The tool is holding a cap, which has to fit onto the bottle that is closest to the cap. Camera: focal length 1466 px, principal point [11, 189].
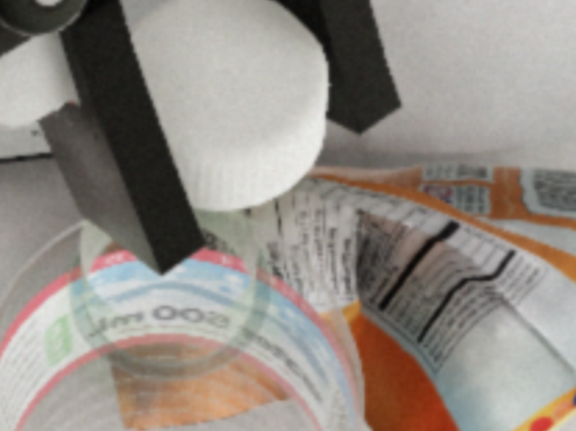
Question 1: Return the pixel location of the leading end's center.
[218, 119]
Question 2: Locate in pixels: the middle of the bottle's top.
[168, 283]
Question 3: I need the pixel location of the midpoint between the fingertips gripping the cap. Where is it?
[234, 163]
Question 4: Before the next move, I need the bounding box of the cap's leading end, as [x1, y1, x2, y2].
[113, 35, 324, 210]
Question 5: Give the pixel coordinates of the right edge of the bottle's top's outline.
[271, 287]
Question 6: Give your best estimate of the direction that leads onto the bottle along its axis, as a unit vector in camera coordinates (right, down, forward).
[0.09, 0.51, 0.85]
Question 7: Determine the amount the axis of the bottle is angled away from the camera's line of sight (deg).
27.2°
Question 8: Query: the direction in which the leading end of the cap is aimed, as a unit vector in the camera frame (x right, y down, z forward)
[0.10, 0.51, 0.85]
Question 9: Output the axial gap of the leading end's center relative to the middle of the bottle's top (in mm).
22 mm
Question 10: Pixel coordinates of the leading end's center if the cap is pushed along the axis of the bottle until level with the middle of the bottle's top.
[213, 205]
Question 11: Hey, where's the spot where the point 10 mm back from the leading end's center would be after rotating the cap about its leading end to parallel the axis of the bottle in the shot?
[220, 75]
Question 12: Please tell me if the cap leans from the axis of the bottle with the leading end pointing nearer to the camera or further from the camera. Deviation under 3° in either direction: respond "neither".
neither
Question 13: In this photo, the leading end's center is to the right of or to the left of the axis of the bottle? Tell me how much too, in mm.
right, 6 mm
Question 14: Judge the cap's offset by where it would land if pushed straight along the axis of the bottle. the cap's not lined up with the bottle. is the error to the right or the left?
to the right
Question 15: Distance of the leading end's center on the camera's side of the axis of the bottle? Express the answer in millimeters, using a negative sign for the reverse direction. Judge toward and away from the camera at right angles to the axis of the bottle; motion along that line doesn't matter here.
-13
